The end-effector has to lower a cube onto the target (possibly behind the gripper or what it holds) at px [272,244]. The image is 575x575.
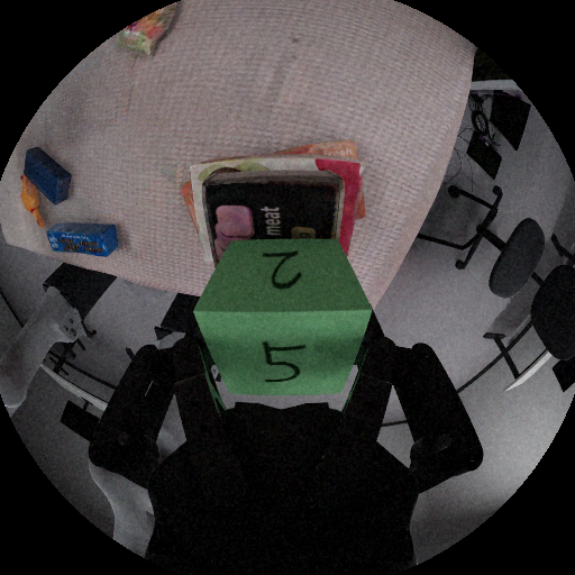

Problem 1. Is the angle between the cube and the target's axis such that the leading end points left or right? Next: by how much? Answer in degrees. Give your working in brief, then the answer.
Leading end at [285, 283]
50 mm back along its center line: [284, 335]
If it were straight, that would be at [283, 339]
The difference has a component of 0.8 px right
At about 1.85 px/mm, that's 0.8 / 1.85 = 0.4 mm
Its rear end leans asin(0.4 / 50) = 0° that way
Final answer: 0 degrees
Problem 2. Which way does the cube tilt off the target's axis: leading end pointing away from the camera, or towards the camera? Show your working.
If it were straight, the cube would be seen about 38° from end-on
It's seen about 34° from end-on
Its rear end leans 38 - 34 = 4° towards the camera, so its leading end points away from the camera
Final answer: away
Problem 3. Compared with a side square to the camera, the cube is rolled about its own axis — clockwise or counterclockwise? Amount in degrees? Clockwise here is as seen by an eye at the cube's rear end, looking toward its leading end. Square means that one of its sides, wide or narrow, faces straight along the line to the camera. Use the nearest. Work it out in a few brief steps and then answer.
Across its leading end, its midline runs from [237, 284] to [332, 282]
Square to the camera, that would run from [237, 282] to [332, 284]
So it's rolled about 2° counterclockwise
Final answer: counterclockwise, 2 degrees
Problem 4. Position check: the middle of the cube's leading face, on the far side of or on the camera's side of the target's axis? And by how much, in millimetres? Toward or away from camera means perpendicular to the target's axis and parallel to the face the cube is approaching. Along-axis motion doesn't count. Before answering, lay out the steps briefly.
Leading end at [285, 283], target at [272, 244]
Gap along the axis ≈ 6.3 mm
Pushed straight on, it lands at [285, 278]
Its miss has a component of 33.0 px away from the camera
Scale that way ≈ 1.2 px/mm
Offset = 33.0 / 1.2 = 27.5 mm
Final answer: far side, 27.5 mm
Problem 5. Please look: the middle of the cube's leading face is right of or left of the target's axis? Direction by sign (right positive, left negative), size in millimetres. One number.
11.0
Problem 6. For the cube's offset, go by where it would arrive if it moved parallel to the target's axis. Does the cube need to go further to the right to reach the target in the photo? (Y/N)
N
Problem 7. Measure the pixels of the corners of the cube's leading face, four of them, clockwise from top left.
[231, 240], [337, 238], [327, 317], [244, 318]
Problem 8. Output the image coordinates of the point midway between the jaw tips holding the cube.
[284, 303]
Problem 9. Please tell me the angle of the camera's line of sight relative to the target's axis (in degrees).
27 degrees
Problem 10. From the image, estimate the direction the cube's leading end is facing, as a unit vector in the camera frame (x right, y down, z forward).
[0.00, -0.58, 0.82]
